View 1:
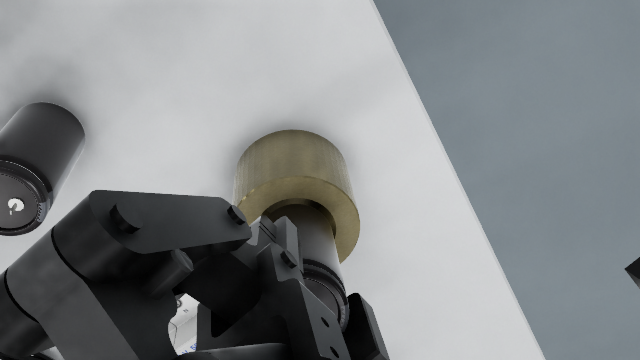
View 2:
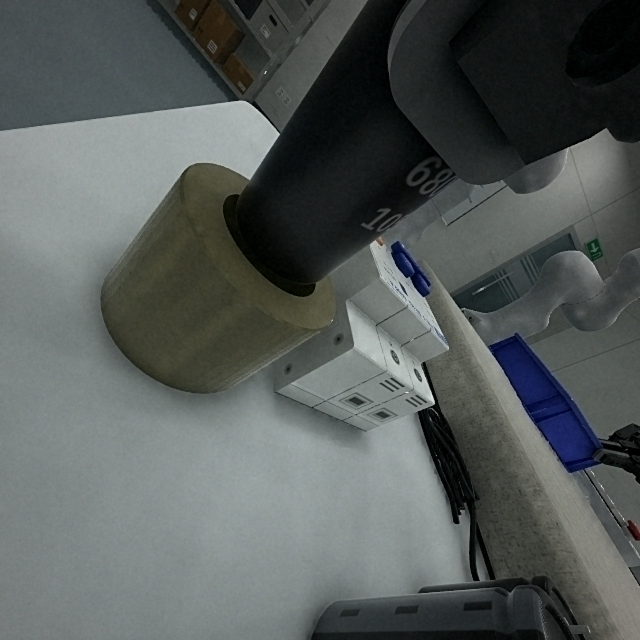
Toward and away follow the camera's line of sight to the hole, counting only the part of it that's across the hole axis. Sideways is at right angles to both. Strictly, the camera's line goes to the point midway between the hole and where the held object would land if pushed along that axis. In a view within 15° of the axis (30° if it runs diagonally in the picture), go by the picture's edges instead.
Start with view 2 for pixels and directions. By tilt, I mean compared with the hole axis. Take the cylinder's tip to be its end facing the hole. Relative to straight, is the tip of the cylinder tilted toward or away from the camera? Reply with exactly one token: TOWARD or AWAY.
AWAY
